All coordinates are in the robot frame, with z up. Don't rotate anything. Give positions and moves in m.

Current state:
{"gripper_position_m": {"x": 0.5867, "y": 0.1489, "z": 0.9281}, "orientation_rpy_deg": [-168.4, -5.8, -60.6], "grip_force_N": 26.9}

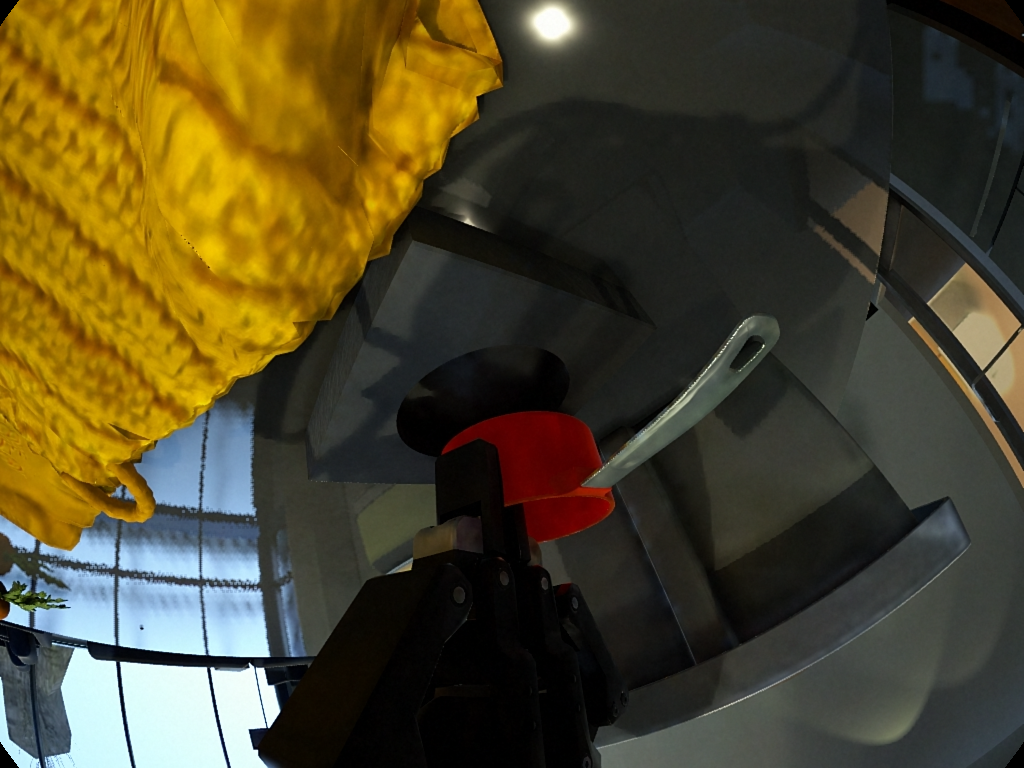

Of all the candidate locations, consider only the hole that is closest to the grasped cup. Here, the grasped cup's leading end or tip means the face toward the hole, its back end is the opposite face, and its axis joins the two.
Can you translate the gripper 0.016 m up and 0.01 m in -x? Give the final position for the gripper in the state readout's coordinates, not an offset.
{"x": 0.5767, "y": 0.1489, "z": 0.9441}
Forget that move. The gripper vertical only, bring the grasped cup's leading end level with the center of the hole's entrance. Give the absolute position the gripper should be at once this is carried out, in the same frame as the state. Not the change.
{"x": 0.5867, "y": 0.1489, "z": 0.9210}
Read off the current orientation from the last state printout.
[-168.4, -5.8, -60.6]
